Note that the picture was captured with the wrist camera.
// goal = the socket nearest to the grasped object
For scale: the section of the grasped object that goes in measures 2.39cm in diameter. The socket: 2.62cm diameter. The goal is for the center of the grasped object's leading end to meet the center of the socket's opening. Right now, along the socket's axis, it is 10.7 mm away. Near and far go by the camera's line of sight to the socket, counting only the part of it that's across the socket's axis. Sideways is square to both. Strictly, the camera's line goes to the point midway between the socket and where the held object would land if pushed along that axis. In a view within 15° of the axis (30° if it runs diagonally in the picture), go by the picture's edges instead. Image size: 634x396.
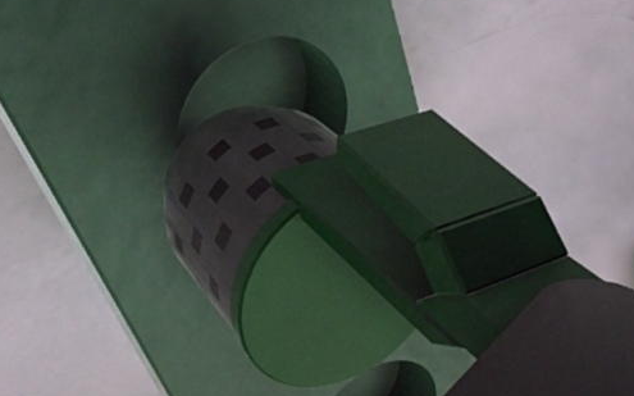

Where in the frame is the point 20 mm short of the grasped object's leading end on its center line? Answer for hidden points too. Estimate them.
x=314, y=255
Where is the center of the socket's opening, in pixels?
x=266, y=128
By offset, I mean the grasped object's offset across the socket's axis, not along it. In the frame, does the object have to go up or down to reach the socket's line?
It has to go up in the frame.
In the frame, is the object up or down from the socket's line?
It's down from the line in the frame.
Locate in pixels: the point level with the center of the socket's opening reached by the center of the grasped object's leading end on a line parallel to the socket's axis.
x=205, y=147
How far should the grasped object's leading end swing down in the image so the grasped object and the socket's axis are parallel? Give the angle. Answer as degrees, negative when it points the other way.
+0.7
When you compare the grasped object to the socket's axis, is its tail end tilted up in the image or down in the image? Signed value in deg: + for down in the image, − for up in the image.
+0.7
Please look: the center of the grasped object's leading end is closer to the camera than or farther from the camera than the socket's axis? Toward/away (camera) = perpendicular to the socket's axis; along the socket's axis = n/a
closer
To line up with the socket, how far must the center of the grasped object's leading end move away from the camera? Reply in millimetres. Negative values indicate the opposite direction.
+5.3
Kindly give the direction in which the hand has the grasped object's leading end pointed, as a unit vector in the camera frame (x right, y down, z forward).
[-0.50, -0.44, 0.75]
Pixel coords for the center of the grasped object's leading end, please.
x=239, y=180
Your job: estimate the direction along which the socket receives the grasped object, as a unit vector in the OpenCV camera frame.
[-0.51, -0.44, 0.74]
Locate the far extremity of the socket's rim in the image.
x=320, y=178
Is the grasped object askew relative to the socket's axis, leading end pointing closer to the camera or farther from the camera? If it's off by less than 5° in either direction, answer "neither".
neither
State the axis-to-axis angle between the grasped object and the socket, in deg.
0.7
